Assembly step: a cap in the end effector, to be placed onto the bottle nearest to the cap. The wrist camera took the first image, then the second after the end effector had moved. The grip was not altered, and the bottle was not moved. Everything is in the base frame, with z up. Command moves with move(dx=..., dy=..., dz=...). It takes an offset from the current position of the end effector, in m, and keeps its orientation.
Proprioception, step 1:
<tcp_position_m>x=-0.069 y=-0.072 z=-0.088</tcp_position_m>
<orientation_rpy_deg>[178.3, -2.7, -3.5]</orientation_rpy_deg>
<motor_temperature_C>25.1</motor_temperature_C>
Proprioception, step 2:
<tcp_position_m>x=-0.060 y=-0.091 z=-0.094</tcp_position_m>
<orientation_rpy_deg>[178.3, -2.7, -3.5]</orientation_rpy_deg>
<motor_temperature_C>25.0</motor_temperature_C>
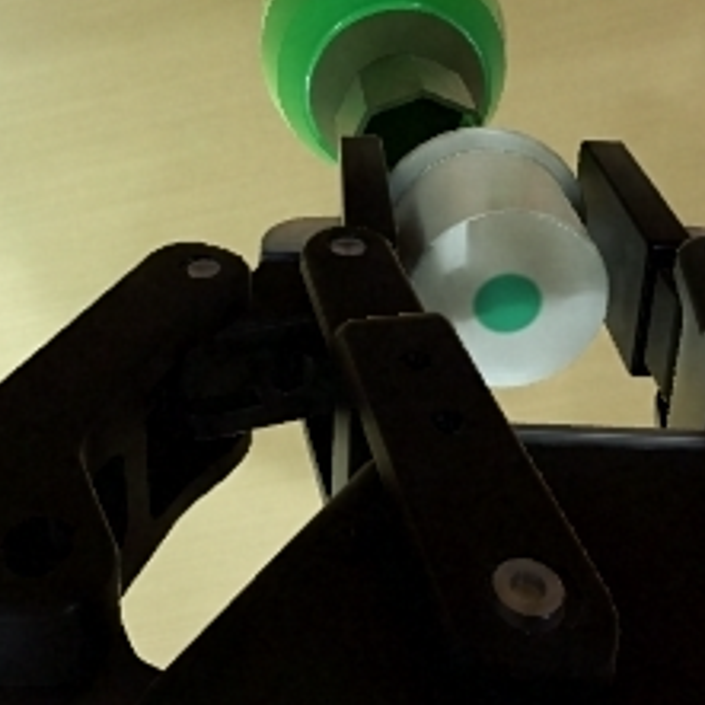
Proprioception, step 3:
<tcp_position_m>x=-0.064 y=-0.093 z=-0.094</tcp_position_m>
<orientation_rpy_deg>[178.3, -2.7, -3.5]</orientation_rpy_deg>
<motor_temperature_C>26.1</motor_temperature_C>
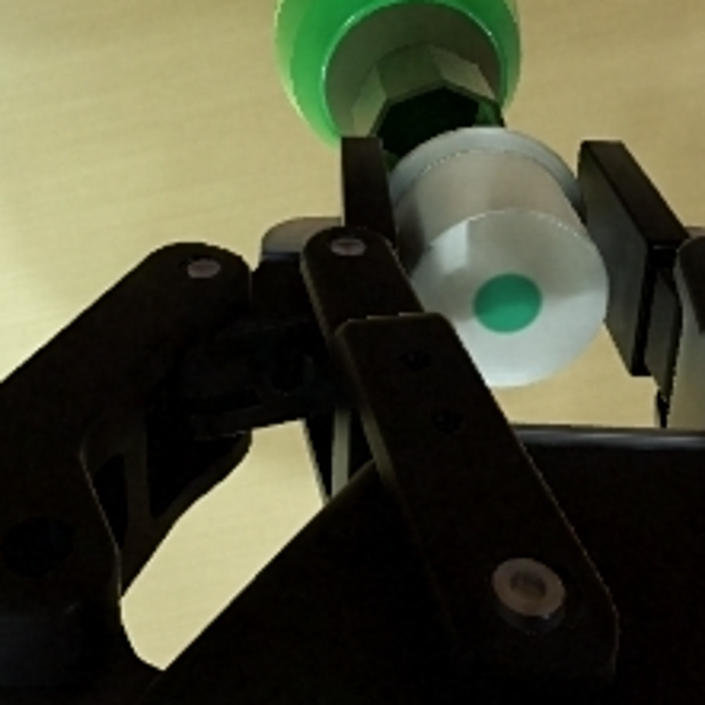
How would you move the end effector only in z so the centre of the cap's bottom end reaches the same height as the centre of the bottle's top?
move(dx=0.000, dy=0.000, dz=-0.022)

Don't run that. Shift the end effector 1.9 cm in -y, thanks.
move(dx=0.000, dy=-0.019, dz=0.000)

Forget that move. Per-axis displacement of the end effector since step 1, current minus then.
x=0.005 y=-0.021 z=-0.006
